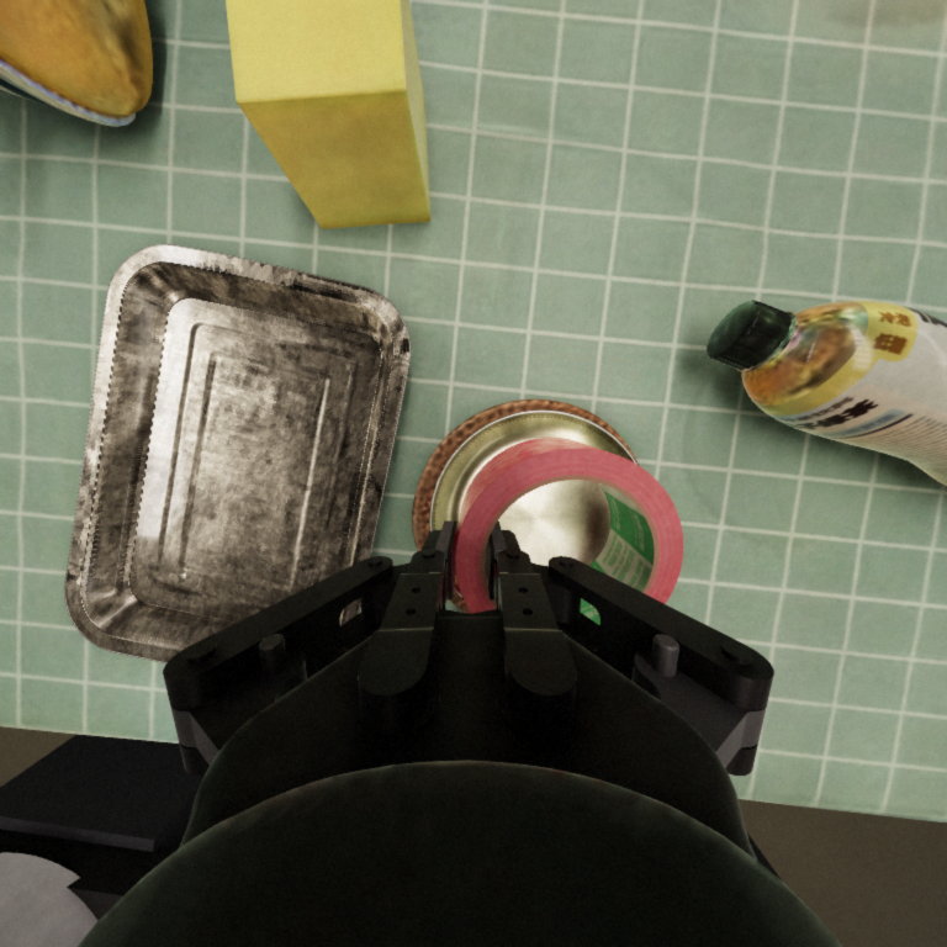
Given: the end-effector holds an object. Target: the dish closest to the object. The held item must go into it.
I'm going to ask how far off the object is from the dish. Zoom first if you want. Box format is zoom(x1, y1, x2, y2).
zoom(350, 350, 740, 740)
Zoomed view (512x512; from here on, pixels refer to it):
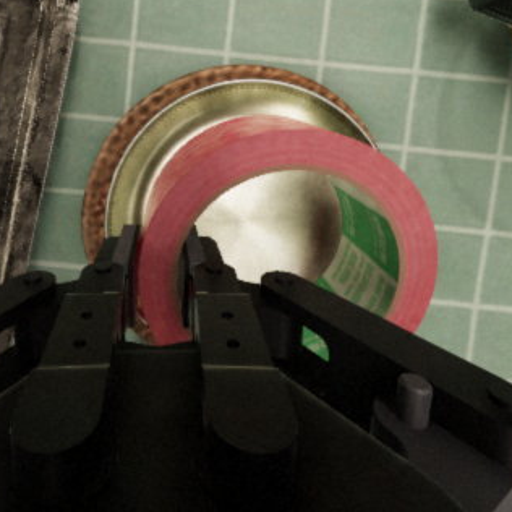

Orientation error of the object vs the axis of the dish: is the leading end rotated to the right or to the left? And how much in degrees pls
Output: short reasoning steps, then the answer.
Leading end at x=257, y=229
30 mm back along its center line: x=276, y=261
If it were straight, that would be at x=276, y=248
The difference has a component of 0.7 px to the right
At about 2.71 px/mm, that's 0.7 / 2.71 = 0.3 mm
Its tail end leans asin(0.3 / 30) = 1° that way, so its leading end points to the left
=> 1° left

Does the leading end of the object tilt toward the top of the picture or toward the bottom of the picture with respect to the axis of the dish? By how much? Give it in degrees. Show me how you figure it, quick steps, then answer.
Leading end at x=257, y=229
30 mm back along its center line: x=276, y=261
If it were straight, that would be at x=276, y=248
The difference has a component of 13.4 px toward the bottom of the picture
At about 2.67 px/mm, that's 13.4 / 2.67 = 5.0 mm
Its tail end leans asin(5.0 / 30) = 10° that way, so its leading end points toward the top of the picture
=> 10° up

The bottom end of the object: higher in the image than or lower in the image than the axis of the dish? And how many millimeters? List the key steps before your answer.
Leading end at x=257, y=229, dish at x=251, y=227
Gap along the axis ≈ 10.4 mm
Pushed straight in, it lands at x=251, y=224
Its miss has a component of 2.7 px toward the top of the picture
Scale that way ≈ 2.1 px/mm
Offset = 2.7 / 2.1 = 1.3 mm
=> 1.3 mm higher
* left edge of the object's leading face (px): x=142, y=229
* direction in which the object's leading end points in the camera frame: [0.00, -0.22, 0.97]
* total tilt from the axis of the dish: 10°
